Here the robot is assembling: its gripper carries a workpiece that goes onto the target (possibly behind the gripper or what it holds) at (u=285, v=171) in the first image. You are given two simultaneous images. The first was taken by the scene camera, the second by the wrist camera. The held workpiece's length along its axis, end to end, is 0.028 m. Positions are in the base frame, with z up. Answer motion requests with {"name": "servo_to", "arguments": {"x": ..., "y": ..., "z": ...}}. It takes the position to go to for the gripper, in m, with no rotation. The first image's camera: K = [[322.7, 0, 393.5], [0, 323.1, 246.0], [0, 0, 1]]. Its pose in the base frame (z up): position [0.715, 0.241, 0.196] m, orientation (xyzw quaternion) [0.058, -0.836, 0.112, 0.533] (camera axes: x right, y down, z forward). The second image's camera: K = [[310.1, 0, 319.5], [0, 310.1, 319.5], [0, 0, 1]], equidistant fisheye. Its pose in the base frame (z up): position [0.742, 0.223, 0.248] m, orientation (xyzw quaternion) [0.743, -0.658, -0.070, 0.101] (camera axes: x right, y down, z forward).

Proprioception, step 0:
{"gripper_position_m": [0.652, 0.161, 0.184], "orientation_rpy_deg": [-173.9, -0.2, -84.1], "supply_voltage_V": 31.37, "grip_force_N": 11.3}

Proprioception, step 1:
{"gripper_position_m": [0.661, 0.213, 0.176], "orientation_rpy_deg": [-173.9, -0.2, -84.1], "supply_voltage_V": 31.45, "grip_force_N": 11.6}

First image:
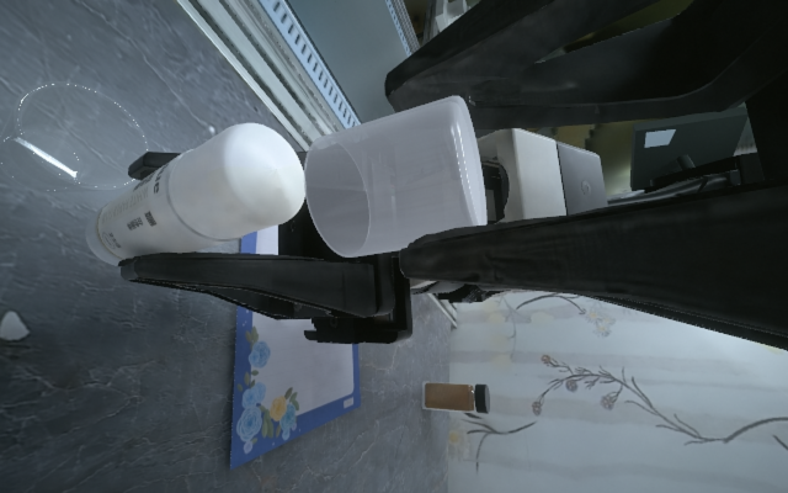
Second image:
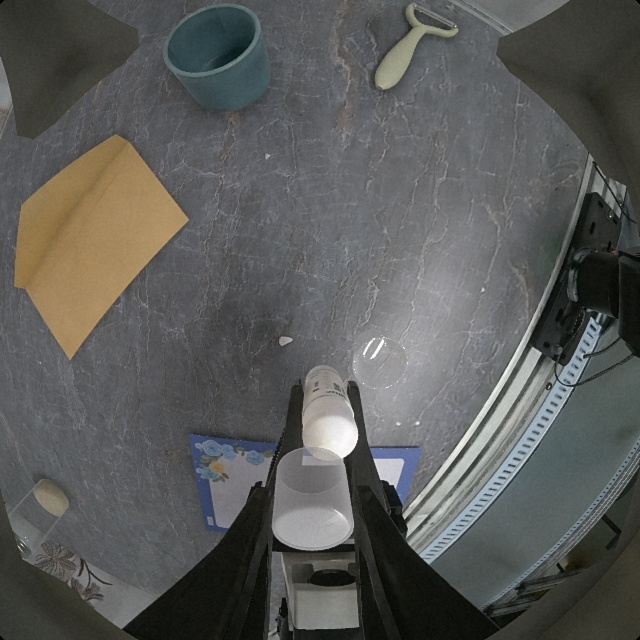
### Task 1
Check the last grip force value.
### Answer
11.6 N
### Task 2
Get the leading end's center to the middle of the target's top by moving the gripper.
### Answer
{"name": "servo_to", "arguments": {"x": 0.664, "y": 0.205, "z": 0.162}}
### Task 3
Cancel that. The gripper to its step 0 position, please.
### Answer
{"name": "servo_to", "arguments": {"x": 0.652, "y": 0.161, "z": 0.184}}
